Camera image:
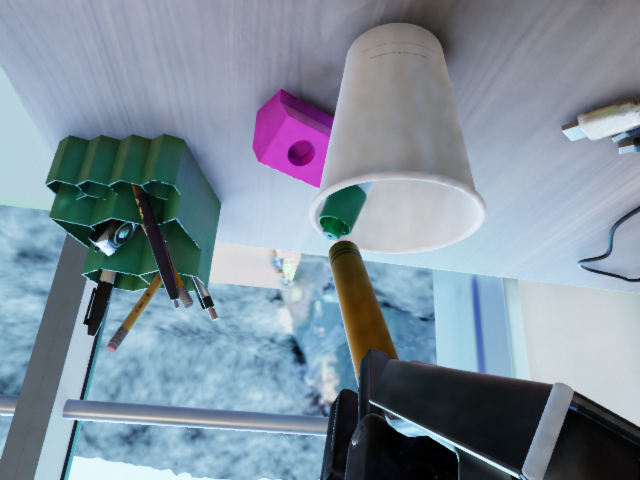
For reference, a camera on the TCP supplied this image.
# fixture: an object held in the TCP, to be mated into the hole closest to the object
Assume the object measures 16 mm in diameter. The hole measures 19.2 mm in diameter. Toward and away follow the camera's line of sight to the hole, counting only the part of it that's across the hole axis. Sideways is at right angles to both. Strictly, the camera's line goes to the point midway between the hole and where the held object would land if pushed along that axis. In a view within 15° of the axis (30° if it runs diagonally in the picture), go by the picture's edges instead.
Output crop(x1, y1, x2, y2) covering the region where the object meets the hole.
crop(210, 70, 520, 380)
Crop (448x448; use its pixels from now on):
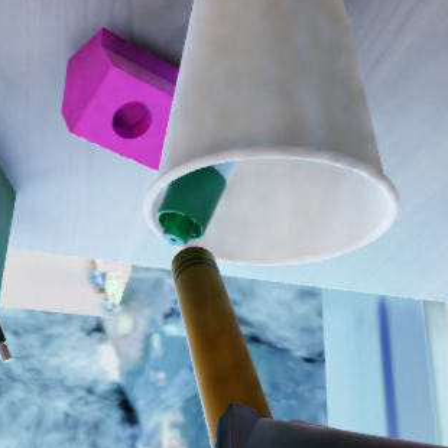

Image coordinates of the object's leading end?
(193, 265)

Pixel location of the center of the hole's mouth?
(132, 120)

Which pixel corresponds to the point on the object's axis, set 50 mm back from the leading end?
(217, 346)

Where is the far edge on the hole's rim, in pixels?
(140, 136)

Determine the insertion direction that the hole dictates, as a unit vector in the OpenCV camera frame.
[-0.30, -0.60, 0.74]

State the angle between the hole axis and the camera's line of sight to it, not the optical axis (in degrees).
32.3 degrees

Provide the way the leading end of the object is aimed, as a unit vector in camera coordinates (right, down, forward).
[-0.09, -0.44, 0.90]

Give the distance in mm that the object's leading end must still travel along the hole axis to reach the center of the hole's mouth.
101.8 mm

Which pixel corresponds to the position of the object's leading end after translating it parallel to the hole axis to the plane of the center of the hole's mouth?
(118, 126)

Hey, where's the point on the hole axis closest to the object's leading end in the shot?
(211, 257)

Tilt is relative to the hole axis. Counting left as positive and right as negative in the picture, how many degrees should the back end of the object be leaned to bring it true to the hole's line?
-5.3°

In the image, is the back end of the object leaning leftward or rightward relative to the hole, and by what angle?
Leftward, 5.3°

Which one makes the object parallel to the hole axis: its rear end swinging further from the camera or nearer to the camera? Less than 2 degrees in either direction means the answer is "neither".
Further

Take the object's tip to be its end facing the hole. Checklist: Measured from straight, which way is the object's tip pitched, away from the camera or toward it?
The tip is pitched 16.8° away from the camera.
